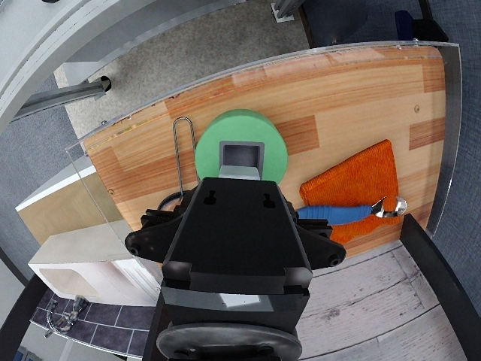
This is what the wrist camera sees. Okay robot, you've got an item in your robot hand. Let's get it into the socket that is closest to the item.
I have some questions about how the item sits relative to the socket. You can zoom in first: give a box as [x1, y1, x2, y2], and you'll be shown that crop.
[180, 110, 300, 230]
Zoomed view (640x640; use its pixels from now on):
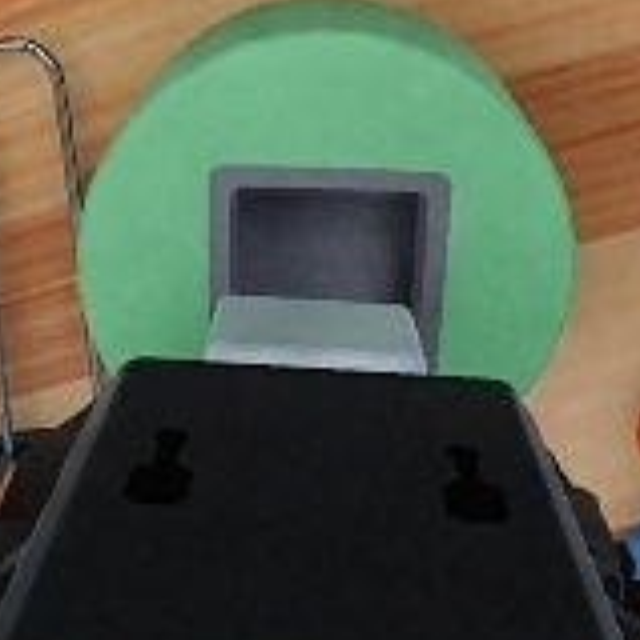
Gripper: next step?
Tilt the item's tail end 10° away from the viewer, pivoting on its leading end. Move the item 2 mm to the right and 11 mm toward the viewer. Then guide it straight in.
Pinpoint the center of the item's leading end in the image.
(309, 388)
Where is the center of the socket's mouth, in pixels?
(326, 280)
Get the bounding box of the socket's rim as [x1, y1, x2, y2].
[229, 185, 430, 368]
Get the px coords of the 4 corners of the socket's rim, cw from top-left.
(229, 185), (430, 192), (416, 368), (229, 362)
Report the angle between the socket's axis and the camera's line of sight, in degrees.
23°
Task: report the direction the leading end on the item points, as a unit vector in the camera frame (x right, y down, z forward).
[0.00, -0.31, 0.95]
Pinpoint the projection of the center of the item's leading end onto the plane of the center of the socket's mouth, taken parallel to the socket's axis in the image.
(309, 352)
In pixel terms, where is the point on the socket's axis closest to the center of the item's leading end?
(326, 312)
